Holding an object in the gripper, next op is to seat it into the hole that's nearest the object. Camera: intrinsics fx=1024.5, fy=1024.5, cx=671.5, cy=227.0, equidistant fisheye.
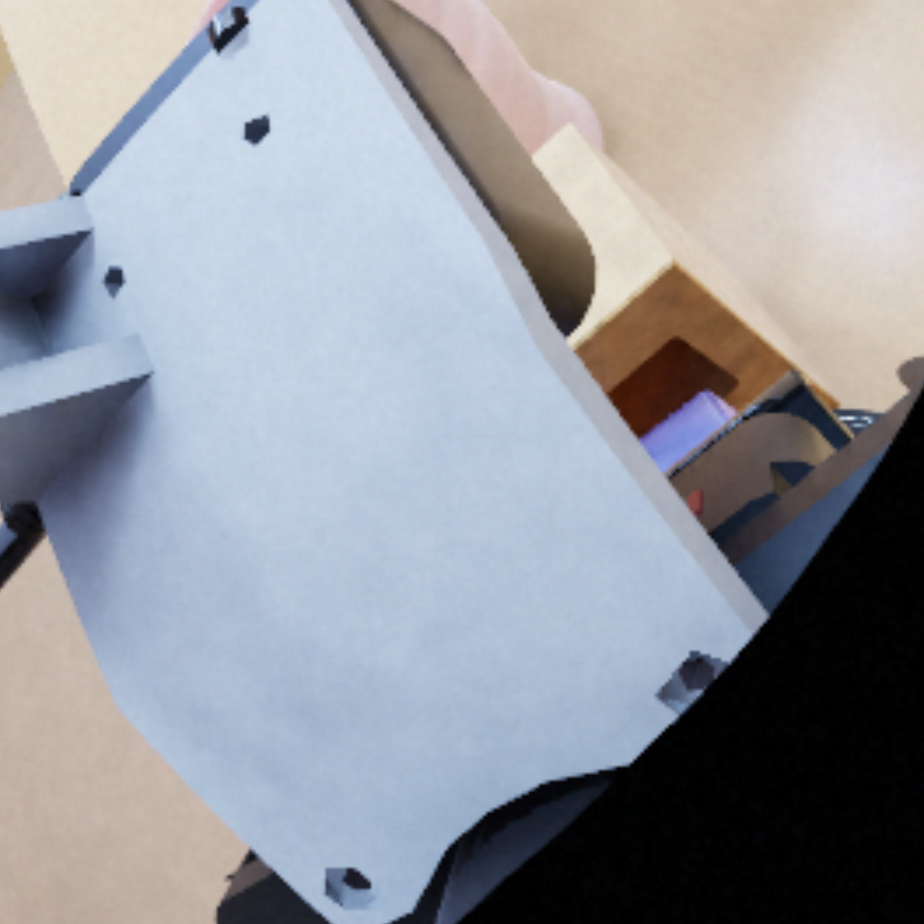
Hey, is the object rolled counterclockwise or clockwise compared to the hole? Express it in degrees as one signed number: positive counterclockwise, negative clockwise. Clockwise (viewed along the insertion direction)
-3.3
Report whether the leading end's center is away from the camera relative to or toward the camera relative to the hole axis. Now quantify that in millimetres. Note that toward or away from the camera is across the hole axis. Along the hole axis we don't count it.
5.6 mm away
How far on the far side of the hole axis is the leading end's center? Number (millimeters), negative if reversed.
5.6
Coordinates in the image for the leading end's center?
(674, 447)
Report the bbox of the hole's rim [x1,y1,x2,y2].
[557, 334, 742, 471]
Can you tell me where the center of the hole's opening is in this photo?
(654, 408)
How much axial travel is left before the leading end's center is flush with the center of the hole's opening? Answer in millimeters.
6.4 mm
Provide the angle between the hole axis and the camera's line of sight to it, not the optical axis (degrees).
60.7
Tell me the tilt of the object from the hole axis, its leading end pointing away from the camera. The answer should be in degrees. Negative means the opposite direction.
-4.4
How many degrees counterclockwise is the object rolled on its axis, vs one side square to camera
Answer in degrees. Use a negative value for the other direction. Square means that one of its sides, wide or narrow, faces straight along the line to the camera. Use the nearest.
11.2
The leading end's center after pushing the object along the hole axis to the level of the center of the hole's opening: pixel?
(658, 422)
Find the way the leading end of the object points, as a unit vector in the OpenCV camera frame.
[-0.49, -0.68, 0.54]
